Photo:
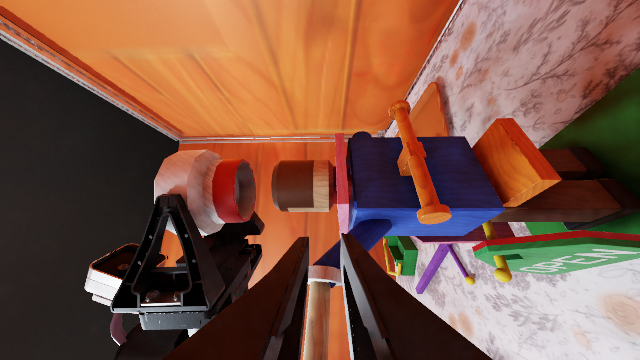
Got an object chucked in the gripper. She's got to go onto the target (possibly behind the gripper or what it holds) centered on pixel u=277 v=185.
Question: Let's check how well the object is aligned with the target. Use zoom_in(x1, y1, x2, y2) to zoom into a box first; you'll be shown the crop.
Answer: zoom_in(160, 120, 320, 280)
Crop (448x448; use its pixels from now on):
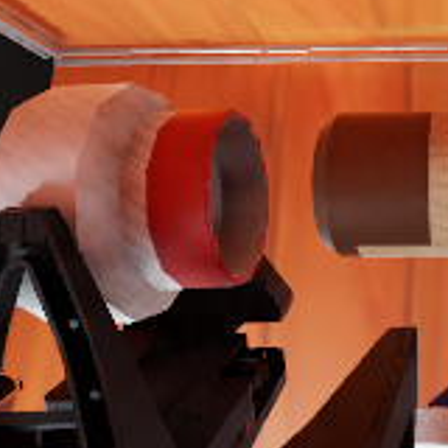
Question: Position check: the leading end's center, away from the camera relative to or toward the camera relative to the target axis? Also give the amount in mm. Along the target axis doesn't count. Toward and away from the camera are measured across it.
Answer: Unclear from this view: somewhere between 0 mm and 16 mm away. I'd look again from closer, or from another side.
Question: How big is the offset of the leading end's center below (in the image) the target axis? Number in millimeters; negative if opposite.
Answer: 4
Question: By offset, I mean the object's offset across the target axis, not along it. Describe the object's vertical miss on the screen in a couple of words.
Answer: Too far down
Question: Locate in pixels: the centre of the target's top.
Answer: [328, 184]
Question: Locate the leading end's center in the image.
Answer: [241, 196]
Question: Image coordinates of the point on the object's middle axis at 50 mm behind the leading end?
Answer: [88, 204]
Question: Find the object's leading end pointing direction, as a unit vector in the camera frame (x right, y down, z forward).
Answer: [1.00, -0.05, 0.01]
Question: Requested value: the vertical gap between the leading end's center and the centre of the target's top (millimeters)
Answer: 29 mm
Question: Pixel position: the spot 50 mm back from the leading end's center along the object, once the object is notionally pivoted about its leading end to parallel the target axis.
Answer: [92, 197]
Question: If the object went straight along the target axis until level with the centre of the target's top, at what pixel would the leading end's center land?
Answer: [330, 196]
